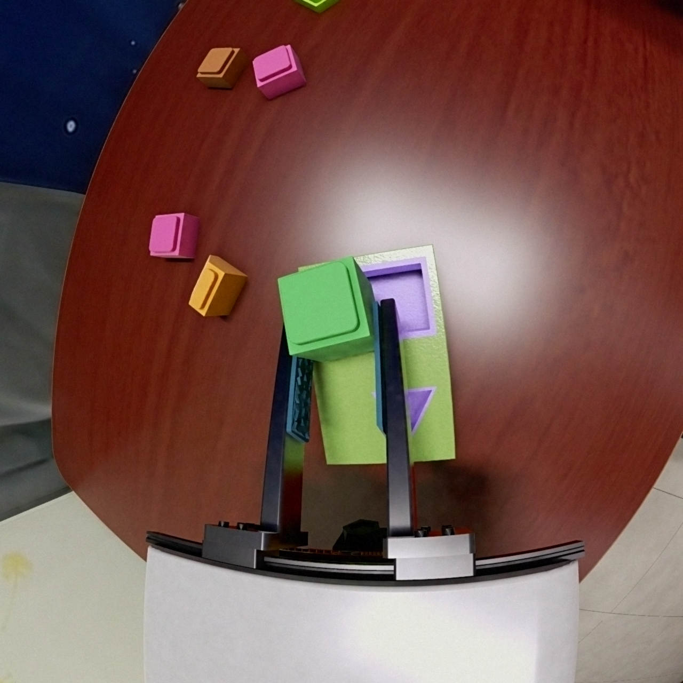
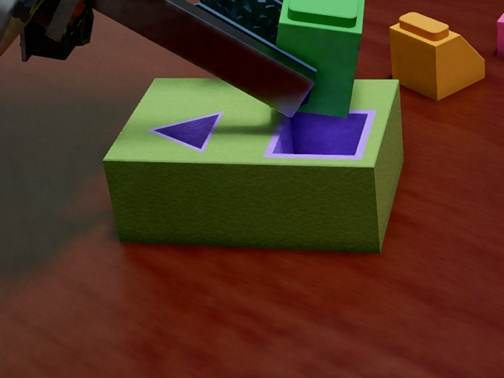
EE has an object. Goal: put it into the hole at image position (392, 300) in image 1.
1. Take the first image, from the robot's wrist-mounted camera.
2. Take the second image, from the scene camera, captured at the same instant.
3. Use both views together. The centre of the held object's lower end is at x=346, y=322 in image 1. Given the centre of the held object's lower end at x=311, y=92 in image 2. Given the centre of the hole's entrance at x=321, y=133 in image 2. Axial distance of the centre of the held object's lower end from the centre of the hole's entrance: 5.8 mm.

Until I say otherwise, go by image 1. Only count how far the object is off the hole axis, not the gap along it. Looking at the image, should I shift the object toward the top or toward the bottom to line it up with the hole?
Shift it toward the top of the image.
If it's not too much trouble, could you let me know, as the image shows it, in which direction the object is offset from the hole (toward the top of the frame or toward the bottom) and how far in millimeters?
Toward the bottom of the frame, 11 mm
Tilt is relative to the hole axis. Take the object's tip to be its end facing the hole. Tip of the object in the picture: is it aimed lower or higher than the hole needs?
lower
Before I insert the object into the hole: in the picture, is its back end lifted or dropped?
Lifted
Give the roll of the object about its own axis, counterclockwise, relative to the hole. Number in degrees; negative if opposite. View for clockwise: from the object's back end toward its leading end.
7
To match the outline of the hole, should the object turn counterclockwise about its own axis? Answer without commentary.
No
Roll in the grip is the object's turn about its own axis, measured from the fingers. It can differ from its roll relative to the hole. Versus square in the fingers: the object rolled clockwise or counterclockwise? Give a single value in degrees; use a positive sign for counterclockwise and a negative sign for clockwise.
6
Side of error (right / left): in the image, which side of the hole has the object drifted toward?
Left
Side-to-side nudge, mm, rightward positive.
21 mm
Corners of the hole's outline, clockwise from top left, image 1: x=355, y=272, x=420, y=262, x=430, y=329, x=364, y=337
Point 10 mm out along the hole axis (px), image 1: x=390, y=299
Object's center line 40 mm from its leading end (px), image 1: x=319, y=303
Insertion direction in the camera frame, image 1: [0.27, -0.09, 0.96]
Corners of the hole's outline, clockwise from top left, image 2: x=289, y=112, x=368, y=113, x=354, y=155, x=272, y=153
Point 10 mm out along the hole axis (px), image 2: x=318, y=111
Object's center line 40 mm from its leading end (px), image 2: x=323, y=4
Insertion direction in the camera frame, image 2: [0.12, 0.84, 0.53]
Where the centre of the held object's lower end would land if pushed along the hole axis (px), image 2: x=312, y=105
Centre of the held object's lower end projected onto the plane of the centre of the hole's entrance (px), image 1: x=349, y=322
